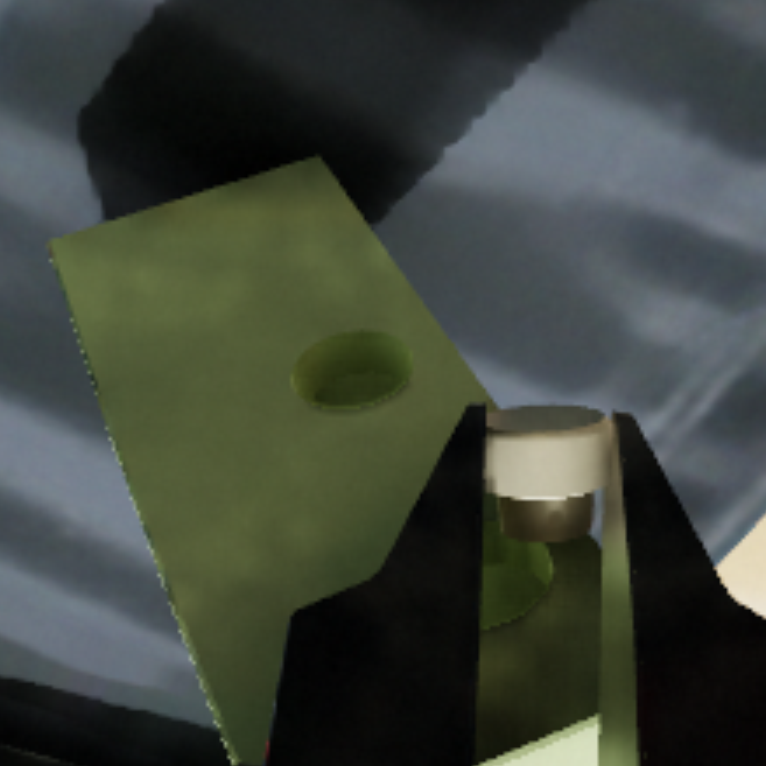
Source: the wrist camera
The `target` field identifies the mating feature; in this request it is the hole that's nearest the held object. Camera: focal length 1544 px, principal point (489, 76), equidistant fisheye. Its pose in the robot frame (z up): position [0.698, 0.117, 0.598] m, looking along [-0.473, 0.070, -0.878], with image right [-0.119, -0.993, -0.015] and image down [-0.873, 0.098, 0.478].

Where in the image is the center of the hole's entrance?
(478, 573)
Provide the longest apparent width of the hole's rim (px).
149 px
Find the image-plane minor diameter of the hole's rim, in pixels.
107 px
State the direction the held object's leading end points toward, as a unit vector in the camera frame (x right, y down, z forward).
[0.04, 1.00, 0.00]
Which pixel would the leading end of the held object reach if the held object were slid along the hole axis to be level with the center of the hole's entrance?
(552, 572)
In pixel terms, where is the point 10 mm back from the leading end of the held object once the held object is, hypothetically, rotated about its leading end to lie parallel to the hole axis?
(535, 444)
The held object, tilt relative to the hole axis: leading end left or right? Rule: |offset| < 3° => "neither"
left
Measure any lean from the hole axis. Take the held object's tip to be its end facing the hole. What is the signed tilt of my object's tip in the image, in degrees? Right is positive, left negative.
-6°
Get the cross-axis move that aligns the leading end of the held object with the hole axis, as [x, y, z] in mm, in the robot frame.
[0.0, 6.6, -0.5]
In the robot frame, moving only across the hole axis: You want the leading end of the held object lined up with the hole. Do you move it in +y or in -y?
+y
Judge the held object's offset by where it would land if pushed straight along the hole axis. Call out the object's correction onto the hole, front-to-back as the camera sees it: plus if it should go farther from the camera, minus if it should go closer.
+1 mm
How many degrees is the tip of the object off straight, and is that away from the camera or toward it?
28°, toward the camera
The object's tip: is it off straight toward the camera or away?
Toward, by 28°.
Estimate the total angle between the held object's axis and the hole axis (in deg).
28°
